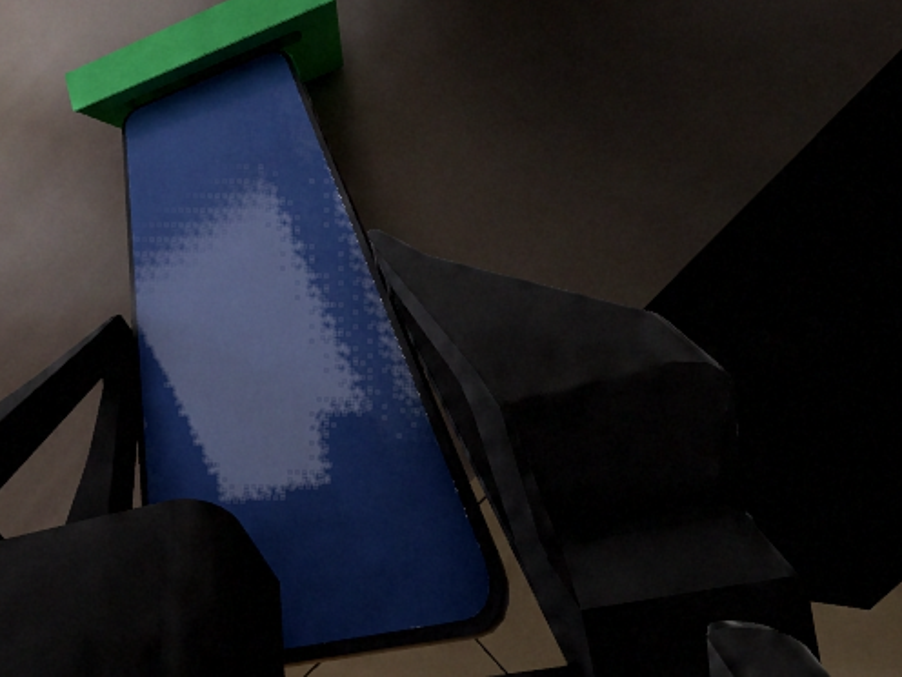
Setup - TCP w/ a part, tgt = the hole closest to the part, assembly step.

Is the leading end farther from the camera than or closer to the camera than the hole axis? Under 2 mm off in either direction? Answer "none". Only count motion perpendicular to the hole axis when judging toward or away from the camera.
farther
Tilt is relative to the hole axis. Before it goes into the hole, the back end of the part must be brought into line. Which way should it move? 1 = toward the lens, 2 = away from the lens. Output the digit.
2
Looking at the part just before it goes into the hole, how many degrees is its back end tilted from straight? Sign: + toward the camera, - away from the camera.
+24°
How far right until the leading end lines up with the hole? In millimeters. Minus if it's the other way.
3.9
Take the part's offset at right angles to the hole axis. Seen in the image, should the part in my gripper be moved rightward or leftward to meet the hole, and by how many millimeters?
Rightward, 3.9 mm
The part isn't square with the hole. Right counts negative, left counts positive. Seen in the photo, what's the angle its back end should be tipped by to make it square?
-3°
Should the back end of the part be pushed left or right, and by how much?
Right, 3°
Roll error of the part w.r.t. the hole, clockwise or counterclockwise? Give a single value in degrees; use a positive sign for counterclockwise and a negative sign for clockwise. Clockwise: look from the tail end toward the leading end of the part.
-1
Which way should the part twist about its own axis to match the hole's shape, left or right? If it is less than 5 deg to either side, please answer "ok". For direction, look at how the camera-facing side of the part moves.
ok
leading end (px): (203, 83)
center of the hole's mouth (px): (210, 72)
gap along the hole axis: 1.7 mm
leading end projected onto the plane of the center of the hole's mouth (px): (202, 79)
